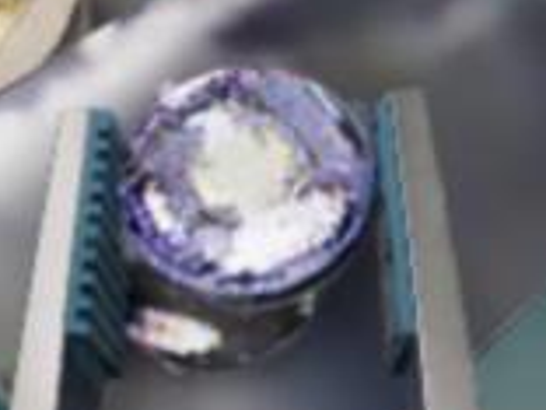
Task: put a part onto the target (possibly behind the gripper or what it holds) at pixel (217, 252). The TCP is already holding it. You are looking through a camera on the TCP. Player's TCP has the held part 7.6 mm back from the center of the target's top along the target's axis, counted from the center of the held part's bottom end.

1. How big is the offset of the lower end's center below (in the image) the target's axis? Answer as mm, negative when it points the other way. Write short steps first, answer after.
Lower end at [248, 193], target at [217, 252]
Gap along the axis ≈ 7.6 mm
Pushed straight on, it lands at [243, 200]
Its miss has a component of 52.5 px up in the image
Scale that way ≈ 5.17 px/mm
Offset = 52.5 / 5.17 = 10.2 mm
So: -10.2
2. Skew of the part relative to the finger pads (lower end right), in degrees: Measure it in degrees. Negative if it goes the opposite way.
0
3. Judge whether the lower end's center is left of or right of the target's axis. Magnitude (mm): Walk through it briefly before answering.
Lower end at [248, 193], target at [217, 252]
Gap along the axis ≈ 7.6 mm
Pushed straight on, it lands at [243, 200]
Its miss has a component of 27.0 px right
Scale that way ≈ 5.32 px/mm
Offset = 27.0 / 5.32 = 5.1 mm
So: right, 5.1 mm
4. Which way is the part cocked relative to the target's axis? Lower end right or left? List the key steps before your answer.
Lower end at [248, 193]
10 mm back along its center line: [244, 172]
If it were straight, that would be at [256, 182]
The difference has a component of 11.8 px left
At about 5.85 px/mm, that's 11.8 / 5.85 = 2.0 mm
Its upper end leans asin(2.0 / 10) = 12° that way, so its lower end points right
So: right
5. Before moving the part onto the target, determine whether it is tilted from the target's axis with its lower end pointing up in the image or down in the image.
down
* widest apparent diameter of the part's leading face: 247 px
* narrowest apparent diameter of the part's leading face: 225 px
